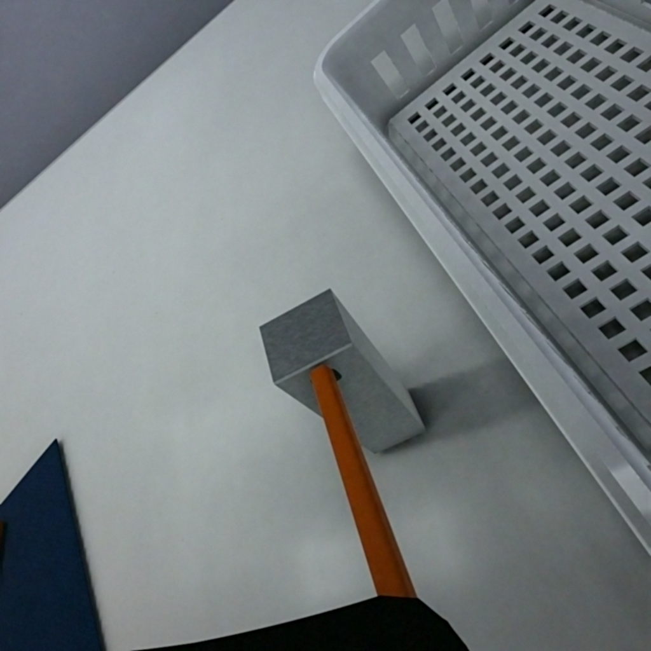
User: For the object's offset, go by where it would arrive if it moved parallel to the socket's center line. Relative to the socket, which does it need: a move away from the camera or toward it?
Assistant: away
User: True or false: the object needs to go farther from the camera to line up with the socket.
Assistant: True
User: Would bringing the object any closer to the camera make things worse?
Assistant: Yes
